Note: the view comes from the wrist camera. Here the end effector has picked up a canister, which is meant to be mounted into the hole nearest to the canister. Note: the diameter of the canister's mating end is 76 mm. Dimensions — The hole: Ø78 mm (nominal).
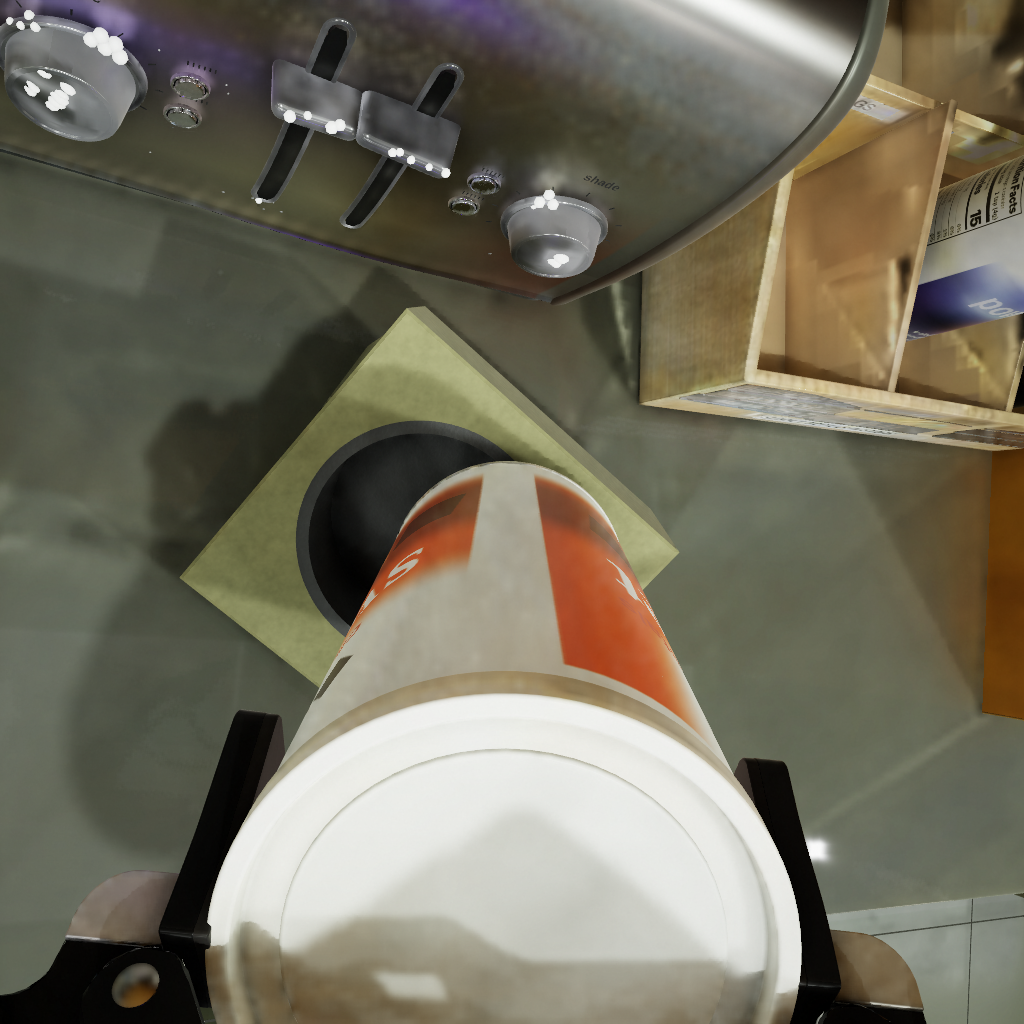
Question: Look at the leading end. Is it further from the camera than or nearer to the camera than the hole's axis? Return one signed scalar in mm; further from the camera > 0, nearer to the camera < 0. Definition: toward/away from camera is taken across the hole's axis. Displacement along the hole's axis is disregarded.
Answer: 0.6
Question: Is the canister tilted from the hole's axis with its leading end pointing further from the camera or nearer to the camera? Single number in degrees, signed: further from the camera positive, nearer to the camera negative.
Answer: 1
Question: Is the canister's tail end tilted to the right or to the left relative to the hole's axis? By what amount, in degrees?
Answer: 0°
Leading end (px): [507, 575]
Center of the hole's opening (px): [422, 546]
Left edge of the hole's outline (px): [309, 527]
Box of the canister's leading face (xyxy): [391, 460, 623, 684]
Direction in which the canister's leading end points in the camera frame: [0.00, -0.22, 0.98]
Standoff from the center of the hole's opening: 14.9 mm
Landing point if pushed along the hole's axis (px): [507, 562]
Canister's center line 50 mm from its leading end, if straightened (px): [506, 632]
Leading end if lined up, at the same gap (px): [418, 559]
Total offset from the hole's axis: 29.5 mm
